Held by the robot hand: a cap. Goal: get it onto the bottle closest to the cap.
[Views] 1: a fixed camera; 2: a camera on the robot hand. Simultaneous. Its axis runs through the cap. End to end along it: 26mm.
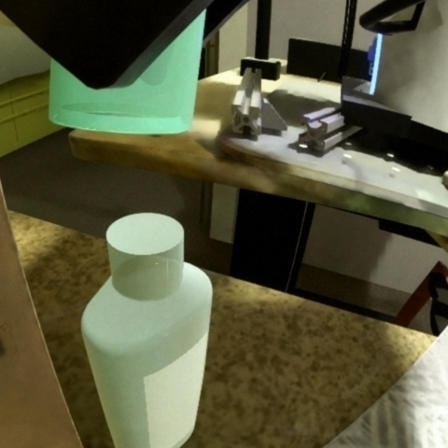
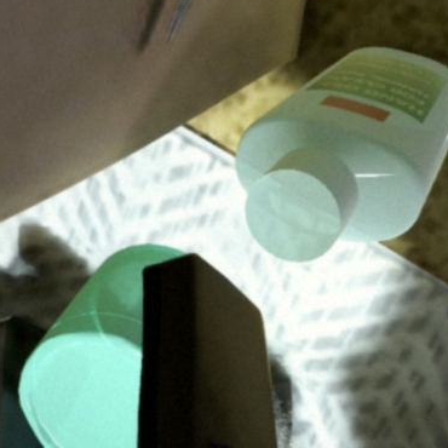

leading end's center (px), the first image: (120, 121)
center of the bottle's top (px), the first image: (145, 232)
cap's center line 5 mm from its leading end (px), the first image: (122, 90)
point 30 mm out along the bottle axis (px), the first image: (139, 98)
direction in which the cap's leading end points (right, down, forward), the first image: [-0.10, 0.88, 0.46]
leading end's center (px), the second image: (158, 309)
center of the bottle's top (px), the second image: (291, 216)
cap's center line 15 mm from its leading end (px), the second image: (127, 363)
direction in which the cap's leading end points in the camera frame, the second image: [0.22, -0.33, 0.92]
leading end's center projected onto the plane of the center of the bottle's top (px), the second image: (227, 237)
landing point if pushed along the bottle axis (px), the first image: (130, 268)

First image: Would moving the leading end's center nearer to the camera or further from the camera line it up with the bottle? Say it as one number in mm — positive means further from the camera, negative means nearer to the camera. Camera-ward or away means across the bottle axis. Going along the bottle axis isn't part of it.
+13.0

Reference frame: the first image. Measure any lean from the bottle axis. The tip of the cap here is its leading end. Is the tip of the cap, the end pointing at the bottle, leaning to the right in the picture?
No

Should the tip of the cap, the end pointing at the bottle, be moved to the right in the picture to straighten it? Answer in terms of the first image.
Yes

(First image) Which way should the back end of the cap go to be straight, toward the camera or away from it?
Toward the camera, by 7°.

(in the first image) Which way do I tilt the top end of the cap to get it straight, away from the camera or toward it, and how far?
Toward the camera, 7 degrees

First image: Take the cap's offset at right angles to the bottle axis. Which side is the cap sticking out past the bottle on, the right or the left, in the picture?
left

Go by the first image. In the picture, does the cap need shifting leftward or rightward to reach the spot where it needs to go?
It needs shifting rightward.

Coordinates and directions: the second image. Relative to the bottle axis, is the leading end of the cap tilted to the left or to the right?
left

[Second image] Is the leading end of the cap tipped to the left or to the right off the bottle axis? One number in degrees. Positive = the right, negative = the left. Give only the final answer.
-10

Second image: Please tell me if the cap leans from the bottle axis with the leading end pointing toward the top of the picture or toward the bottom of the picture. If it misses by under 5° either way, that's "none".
none
